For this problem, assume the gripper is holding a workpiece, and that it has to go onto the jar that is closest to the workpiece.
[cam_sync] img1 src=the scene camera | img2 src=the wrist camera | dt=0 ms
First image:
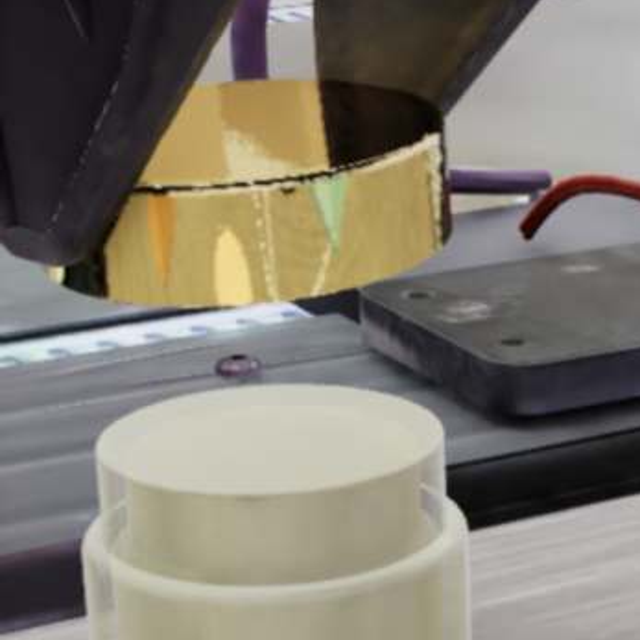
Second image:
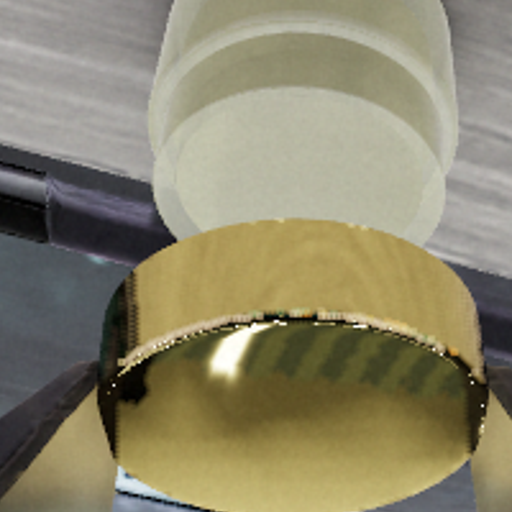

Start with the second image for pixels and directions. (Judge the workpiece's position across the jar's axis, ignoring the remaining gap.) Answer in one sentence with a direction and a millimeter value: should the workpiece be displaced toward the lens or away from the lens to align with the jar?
It should be displaced 2 mm toward the lens.
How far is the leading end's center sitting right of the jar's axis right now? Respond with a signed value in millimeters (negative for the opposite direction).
0
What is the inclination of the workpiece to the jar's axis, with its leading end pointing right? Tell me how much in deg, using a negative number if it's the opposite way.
-4
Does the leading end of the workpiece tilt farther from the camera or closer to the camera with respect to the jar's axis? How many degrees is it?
0 degrees
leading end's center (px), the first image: x=248, y=241
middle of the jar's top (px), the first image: x=271, y=435
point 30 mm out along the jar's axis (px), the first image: x=259, y=223
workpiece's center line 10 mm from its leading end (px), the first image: x=240, y=169
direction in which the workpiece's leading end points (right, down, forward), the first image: [0.04, 0.91, 0.40]
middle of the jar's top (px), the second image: x=298, y=198
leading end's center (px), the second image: x=291, y=344
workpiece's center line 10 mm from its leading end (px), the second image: x=292, y=401
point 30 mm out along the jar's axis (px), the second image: x=288, y=351
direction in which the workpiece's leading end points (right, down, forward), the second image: [-0.01, -0.75, 0.66]
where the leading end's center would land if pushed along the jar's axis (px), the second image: x=300, y=207
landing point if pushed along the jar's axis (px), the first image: x=259, y=432
